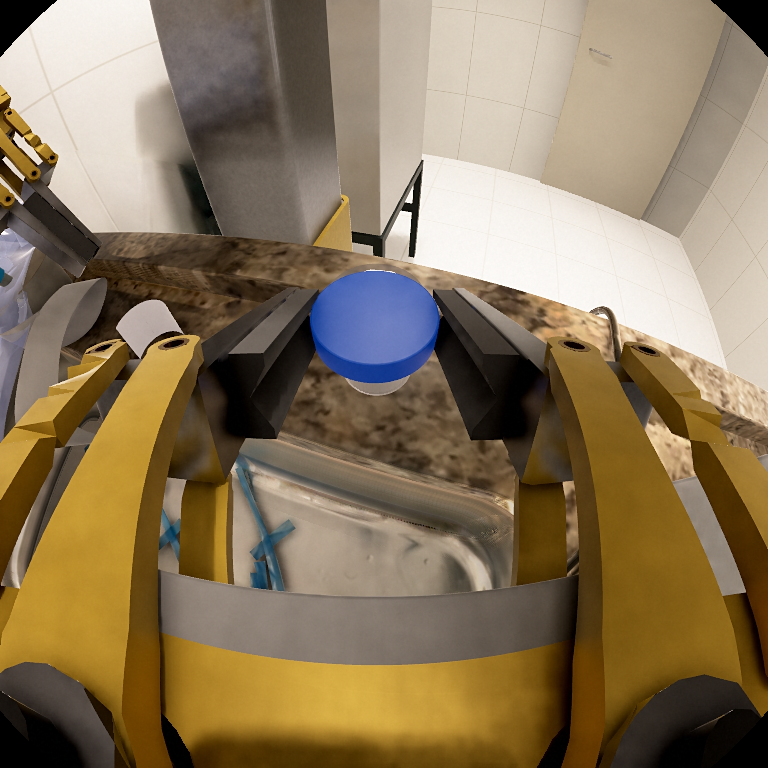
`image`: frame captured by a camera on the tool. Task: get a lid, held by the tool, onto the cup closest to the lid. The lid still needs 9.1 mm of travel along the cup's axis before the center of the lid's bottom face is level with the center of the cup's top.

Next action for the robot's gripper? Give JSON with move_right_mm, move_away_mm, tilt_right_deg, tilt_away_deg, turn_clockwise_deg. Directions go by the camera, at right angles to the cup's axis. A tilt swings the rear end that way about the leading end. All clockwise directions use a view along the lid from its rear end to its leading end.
{"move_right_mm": 0.6, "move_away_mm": 23.6, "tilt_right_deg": -1, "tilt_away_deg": -3, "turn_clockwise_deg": 0}
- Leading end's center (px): (374, 330)
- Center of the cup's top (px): (375, 299)
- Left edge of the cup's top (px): (330, 301)
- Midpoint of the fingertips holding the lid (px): (375, 313)
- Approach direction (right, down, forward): [0.00, 0.47, 0.88]
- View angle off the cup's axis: 42°
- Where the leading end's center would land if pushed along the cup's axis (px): (375, 344)
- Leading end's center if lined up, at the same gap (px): (375, 285)
